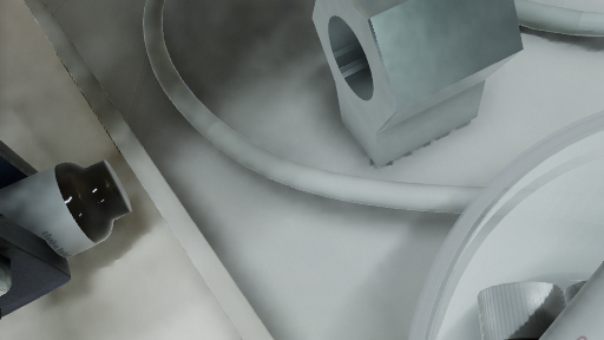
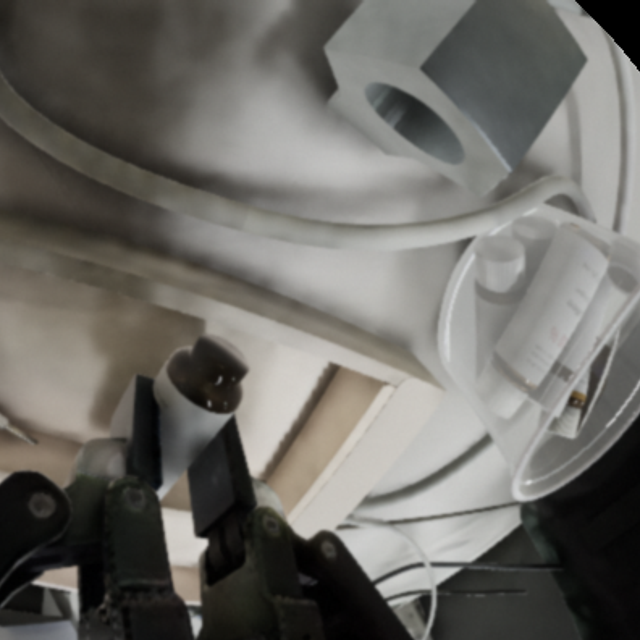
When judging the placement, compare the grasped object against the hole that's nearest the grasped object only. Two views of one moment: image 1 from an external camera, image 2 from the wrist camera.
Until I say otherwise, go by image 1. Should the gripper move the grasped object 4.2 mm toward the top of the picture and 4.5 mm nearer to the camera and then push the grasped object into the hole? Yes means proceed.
Yes. It's already straight, so go ahead.
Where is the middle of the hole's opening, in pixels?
[349, 59]
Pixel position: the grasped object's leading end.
[117, 185]
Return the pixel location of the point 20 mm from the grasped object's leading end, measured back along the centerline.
[46, 219]
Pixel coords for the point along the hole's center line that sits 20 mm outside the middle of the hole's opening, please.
[287, 88]
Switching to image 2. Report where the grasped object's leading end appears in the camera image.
[224, 353]
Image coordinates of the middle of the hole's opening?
[414, 124]
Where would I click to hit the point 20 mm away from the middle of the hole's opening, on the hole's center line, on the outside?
[362, 189]
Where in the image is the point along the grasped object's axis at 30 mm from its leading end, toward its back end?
[172, 425]
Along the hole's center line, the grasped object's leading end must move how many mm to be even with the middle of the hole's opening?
73.3 mm
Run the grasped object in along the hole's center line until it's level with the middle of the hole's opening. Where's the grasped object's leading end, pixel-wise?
[401, 124]
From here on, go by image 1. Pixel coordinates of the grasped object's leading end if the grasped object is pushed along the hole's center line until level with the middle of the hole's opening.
[351, 75]
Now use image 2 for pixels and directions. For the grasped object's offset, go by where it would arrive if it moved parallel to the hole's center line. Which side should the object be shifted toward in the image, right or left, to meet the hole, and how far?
Right, 2.1 mm
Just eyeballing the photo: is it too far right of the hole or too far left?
It's too far left.
